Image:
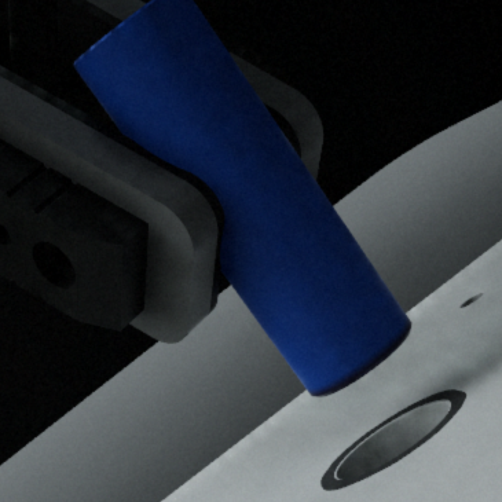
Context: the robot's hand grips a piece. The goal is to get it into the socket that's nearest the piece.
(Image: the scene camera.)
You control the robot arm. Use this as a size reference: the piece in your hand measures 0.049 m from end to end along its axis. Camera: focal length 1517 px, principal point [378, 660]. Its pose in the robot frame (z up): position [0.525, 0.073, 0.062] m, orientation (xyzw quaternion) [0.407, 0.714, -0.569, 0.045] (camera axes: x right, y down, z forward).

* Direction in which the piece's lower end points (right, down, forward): [0.57, 0.74, 0.36]

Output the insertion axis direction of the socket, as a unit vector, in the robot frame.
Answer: [0.00, 0.00, -1.00]

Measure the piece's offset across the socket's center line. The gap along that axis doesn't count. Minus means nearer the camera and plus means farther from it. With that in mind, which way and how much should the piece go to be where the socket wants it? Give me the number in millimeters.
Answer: -7 mm

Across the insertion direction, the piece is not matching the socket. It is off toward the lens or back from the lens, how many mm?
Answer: Back from the lens, 7 mm.

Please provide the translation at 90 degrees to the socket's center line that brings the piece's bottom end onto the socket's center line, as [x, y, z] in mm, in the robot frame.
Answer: [5.5, 5.1, 0.0]
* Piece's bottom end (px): [362, 361]

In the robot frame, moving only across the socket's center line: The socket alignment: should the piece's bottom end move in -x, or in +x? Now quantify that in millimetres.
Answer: 6 mm +x
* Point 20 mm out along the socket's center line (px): [306, 304]
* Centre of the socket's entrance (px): [391, 439]

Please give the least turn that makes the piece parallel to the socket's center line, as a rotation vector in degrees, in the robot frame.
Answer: [-1, -3, 0]

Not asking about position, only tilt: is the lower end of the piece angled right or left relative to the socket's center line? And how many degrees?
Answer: 2.7 degrees right

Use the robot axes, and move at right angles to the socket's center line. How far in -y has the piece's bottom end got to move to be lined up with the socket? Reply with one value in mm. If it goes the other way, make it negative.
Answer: -5
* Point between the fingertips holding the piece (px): [205, 204]
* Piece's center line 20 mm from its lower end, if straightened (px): [277, 226]
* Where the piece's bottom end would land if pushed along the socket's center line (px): [398, 419]
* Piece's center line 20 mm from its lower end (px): [271, 231]
